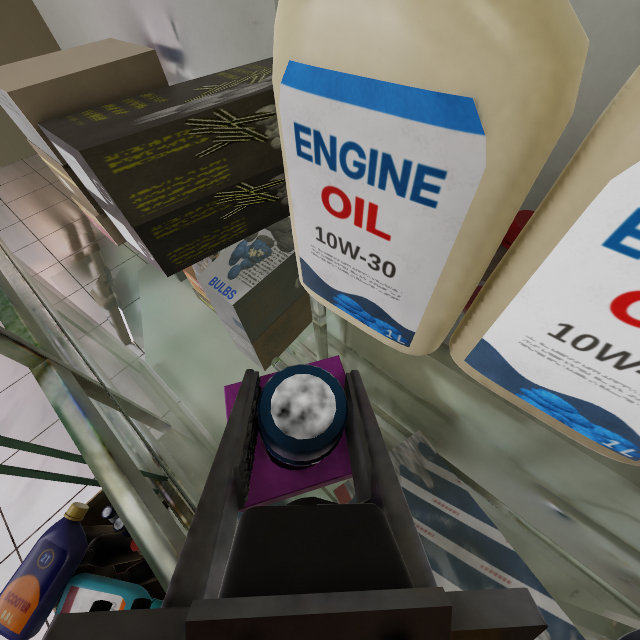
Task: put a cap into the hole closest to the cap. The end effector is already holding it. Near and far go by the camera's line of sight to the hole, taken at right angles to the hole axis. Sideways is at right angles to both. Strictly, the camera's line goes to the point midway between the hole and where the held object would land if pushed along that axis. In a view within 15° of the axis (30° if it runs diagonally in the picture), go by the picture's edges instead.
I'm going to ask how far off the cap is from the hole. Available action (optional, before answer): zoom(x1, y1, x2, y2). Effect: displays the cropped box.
zoom(190, 340, 380, 530)
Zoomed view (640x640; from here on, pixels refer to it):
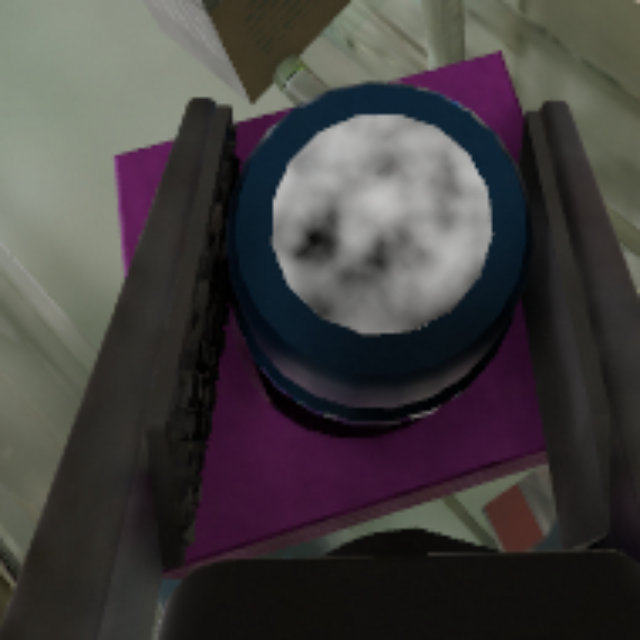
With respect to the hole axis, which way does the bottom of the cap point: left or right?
Left
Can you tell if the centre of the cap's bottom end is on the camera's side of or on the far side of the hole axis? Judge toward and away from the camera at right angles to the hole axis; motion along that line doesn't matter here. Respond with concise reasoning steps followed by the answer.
Bottom at (376, 267), hole at (361, 292)
Gap along the axis ≈ 23.1 mm
Pushed straight in, it lands at (389, 306)
Its miss has a component of 24.6 px towards the camera
Scale that way ≈ 6.03 px/mm
Offset = 24.6 / 6.03 = 4.1 mm
Final answer: Camera's side
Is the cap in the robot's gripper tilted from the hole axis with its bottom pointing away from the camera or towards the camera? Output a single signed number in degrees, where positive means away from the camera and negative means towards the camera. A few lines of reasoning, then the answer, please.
Bottom at (376, 267)
20 mm back along its center line: (381, 228)
If it were straight, that would be at (360, 224)
The difference has a component of 11.6 px towards the camera
At about 7.47 px/mm, that's 11.6 / 7.47 = 1.6 mm
Its rear end leans asin(1.6 / 20) = 5° that way, so its bottom points away from the camera
Final answer: 5
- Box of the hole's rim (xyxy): [230, 167, 491, 438]
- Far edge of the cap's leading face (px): (326, 141)
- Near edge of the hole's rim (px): (412, 425)
